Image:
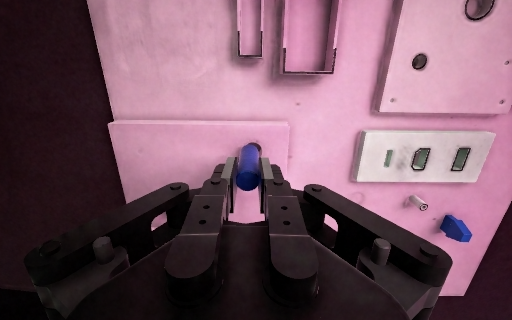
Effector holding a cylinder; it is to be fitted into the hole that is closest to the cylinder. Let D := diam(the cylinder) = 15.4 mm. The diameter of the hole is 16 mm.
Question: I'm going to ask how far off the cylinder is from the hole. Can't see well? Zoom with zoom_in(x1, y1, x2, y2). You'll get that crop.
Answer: zoom_in(200, 110, 300, 210)
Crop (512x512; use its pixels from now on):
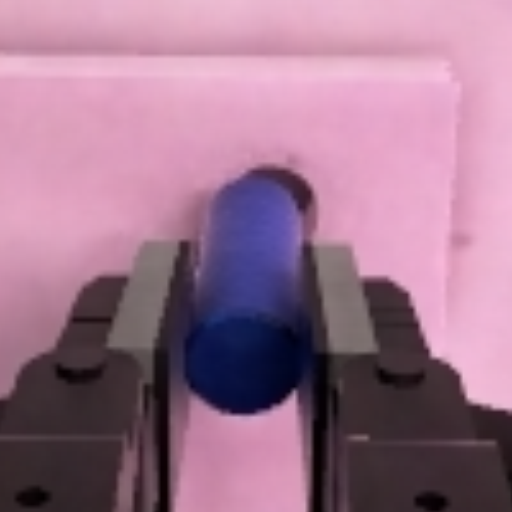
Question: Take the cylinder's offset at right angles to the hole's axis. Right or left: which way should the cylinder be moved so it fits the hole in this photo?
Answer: right
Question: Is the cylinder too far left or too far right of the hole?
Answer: left
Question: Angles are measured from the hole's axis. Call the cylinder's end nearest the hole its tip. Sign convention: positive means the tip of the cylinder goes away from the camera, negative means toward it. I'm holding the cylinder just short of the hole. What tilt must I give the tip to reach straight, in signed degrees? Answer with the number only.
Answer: 2
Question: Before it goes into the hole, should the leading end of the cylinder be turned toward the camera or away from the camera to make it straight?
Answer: away
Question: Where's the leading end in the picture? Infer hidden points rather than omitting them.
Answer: [252, 219]
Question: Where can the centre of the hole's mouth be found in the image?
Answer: [269, 212]
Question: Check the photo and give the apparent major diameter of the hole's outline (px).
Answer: 97 px
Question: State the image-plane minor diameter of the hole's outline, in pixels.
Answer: 90 px
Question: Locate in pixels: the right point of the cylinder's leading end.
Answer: [299, 221]
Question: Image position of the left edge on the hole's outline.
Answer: [221, 210]
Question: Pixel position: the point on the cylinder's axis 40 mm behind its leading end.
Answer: [245, 333]
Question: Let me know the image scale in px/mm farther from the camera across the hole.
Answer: 5.6
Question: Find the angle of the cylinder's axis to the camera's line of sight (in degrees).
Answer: 22°
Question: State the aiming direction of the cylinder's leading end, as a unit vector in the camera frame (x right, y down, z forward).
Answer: [0.00, -0.41, 0.91]
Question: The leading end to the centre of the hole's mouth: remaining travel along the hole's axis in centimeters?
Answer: Unclear at this size: about 0.00 to 1.00 cm. A closer look would settle it.
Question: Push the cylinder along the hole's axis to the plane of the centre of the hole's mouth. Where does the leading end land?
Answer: [253, 211]
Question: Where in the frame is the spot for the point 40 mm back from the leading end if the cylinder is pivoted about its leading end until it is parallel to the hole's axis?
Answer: [245, 323]
